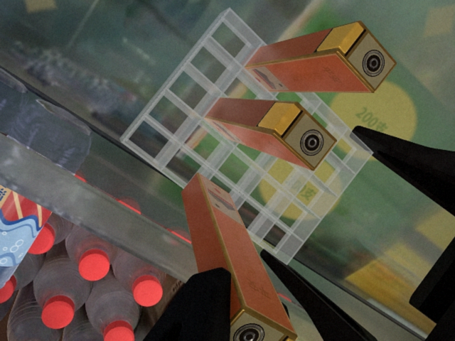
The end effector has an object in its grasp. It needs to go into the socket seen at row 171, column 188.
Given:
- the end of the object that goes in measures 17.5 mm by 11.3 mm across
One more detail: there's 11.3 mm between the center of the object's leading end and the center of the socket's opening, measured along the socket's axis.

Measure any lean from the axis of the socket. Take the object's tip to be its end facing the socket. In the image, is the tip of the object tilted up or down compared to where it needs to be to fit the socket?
up
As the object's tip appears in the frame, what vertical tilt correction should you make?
Tip tilted down
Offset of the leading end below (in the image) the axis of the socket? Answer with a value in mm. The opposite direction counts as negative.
+7.2
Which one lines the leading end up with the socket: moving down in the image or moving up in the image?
up
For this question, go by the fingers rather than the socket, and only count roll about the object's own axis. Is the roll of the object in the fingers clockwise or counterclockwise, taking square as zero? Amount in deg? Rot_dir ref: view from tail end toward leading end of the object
1 degree counterclockwise
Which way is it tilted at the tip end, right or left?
right
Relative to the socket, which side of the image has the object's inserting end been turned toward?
Right
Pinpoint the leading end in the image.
(205, 193)
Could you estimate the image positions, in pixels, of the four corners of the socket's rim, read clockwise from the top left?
(181, 145), (214, 171), (195, 195), (162, 170)
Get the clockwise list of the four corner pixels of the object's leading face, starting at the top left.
(197, 171), (230, 193), (213, 214), (179, 192)
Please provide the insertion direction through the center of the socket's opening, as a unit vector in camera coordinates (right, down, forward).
[-0.30, -0.19, 0.94]
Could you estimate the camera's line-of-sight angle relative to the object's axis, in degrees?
26
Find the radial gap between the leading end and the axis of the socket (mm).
8.4
